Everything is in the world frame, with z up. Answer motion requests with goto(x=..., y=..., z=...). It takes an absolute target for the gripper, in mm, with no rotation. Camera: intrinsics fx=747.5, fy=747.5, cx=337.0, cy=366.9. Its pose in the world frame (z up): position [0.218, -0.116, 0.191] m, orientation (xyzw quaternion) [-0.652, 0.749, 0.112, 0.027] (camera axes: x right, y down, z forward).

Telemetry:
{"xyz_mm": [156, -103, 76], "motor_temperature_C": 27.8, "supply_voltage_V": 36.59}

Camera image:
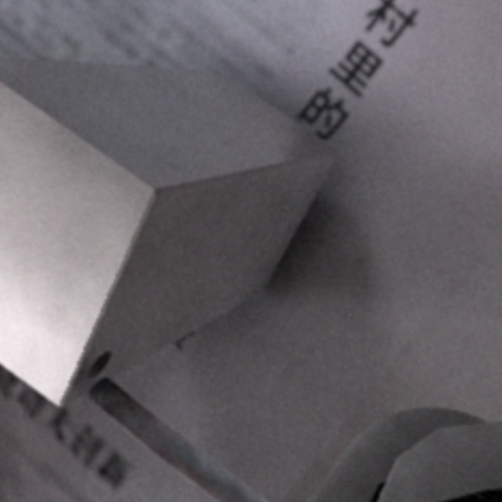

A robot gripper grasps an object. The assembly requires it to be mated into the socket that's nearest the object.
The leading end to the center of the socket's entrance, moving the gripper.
goto(x=160, y=-105, z=77)

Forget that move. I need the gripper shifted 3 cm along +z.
goto(x=156, y=-103, z=106)
